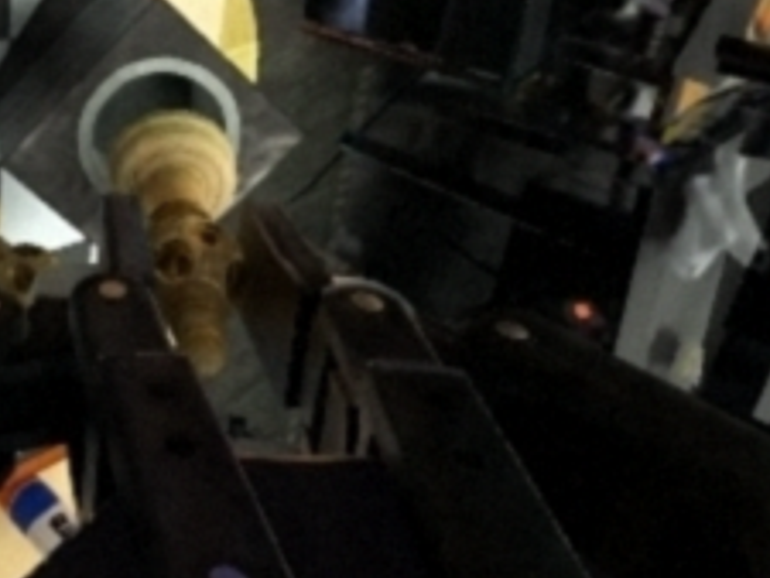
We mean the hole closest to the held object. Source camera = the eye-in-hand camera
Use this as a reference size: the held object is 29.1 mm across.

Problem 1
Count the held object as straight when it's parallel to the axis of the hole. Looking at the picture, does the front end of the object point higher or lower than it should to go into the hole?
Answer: higher
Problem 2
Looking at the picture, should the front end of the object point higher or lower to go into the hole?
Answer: lower
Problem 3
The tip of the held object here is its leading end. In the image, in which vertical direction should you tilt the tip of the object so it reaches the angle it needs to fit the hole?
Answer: Down
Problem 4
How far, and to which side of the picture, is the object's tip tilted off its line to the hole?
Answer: 8° to the right
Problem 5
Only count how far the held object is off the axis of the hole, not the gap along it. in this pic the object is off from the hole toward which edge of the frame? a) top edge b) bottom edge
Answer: b
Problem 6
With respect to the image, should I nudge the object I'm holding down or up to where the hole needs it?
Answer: up
